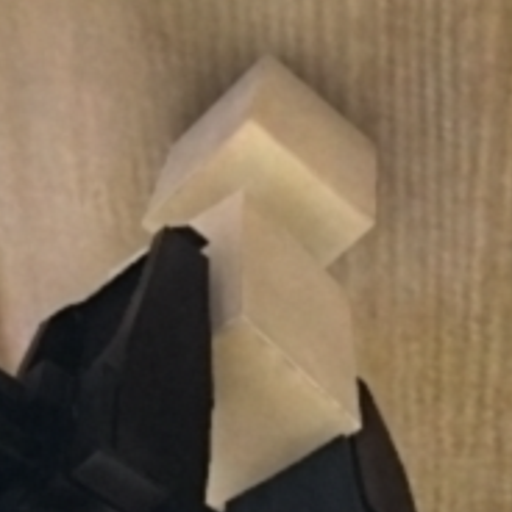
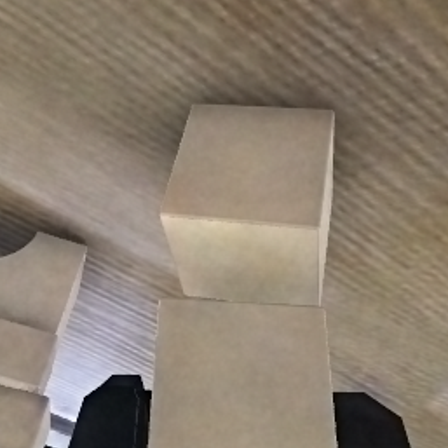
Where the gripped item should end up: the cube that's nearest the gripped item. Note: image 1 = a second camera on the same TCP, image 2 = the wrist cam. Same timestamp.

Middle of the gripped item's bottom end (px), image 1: x=228, y=281
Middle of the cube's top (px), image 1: x=257, y=225
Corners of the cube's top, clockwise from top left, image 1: x=137, y=225, x=249, y=117, x=378, y=225, x=263, y=323
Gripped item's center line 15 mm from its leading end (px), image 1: x=227, y=346
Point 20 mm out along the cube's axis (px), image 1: x=244, y=291
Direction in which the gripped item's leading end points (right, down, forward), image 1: [-0.06, -0.53, 0.85]
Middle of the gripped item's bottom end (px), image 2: x=234, y=334
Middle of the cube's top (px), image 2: x=243, y=267
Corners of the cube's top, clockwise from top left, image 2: x=156, y=215, x=320, y=228, x=320, y=312, x=182, y=297
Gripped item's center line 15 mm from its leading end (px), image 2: x=234, y=412
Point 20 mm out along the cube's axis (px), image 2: x=225, y=361
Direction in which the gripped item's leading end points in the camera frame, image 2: [0.03, -0.80, 0.60]
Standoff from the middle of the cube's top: 12 mm
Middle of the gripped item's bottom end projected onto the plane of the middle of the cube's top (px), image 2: x=244, y=280
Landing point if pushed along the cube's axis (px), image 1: x=237, y=241
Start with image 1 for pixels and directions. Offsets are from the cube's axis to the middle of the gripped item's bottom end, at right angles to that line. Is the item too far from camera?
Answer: Yes
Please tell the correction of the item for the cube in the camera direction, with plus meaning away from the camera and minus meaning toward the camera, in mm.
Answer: -4 mm
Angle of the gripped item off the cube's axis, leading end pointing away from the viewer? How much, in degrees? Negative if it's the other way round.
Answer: -6
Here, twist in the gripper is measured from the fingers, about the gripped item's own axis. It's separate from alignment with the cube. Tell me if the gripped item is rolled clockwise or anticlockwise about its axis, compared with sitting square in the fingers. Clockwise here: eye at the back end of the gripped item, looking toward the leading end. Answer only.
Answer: Clockwise
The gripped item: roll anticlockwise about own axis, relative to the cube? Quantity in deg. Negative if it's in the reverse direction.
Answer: -11
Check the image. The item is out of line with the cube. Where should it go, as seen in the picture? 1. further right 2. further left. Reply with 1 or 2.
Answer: 1
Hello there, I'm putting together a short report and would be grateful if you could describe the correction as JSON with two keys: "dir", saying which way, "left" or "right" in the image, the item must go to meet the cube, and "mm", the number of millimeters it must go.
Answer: {"dir": "right", "mm": 3}
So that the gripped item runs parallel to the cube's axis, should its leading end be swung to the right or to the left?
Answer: Right
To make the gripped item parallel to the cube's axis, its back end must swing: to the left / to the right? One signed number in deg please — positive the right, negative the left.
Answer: -8
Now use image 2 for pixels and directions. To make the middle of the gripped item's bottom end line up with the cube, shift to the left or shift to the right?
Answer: Left
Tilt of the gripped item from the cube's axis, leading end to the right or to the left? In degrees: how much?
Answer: 10° left
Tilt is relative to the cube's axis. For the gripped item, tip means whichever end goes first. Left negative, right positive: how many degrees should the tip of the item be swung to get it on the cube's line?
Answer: 10°
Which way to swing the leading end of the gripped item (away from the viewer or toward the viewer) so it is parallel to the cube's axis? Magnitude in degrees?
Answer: 1° toward
